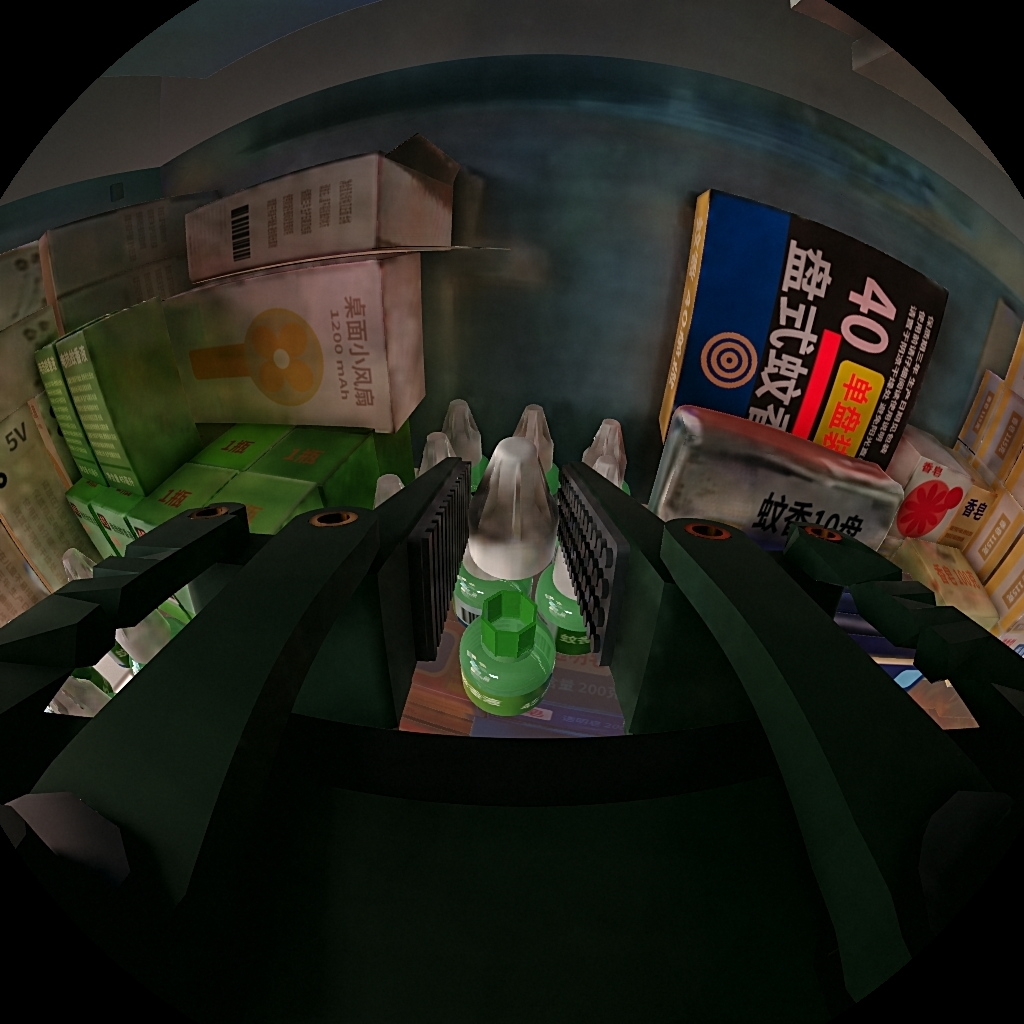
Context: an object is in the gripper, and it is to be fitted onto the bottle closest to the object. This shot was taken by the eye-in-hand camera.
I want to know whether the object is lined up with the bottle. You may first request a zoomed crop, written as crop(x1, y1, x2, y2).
crop(350, 420, 680, 750)
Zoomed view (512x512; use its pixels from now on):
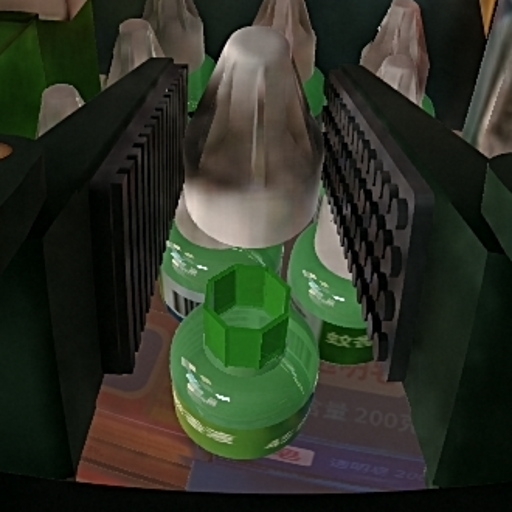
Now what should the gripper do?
Swing the object's rear end 9° farther from the camera, pivoting on its leading end. Move the object 2.2 mm closer to the camera. Then slide it straight on.
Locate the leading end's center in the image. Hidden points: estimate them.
(251, 192)
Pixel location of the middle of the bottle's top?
(247, 297)
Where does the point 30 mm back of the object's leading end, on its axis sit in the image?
(257, 83)
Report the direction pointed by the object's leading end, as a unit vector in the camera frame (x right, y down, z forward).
[-0.03, 0.66, 0.75]
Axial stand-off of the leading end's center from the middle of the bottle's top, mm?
32.6 mm
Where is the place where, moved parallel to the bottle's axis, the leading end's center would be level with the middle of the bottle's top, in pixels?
(246, 290)
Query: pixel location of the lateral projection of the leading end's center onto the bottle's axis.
(252, 199)
